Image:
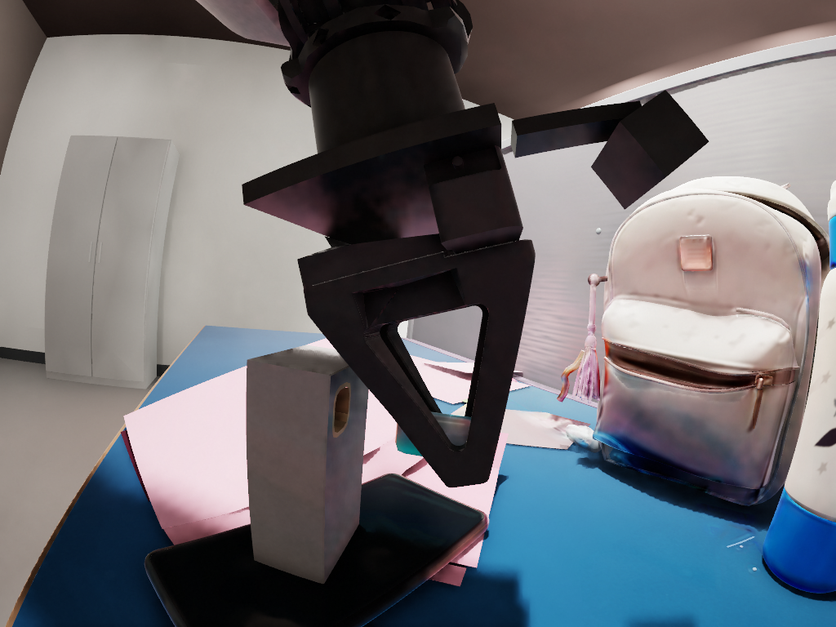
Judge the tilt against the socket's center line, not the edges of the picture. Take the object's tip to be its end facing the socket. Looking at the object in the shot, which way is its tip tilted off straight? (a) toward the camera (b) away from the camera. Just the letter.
b
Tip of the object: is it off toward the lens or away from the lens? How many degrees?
Away from the lens, 3°
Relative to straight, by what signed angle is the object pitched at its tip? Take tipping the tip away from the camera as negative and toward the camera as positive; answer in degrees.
-3°
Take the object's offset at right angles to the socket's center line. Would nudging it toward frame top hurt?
No
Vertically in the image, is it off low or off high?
Low
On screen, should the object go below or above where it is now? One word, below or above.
above
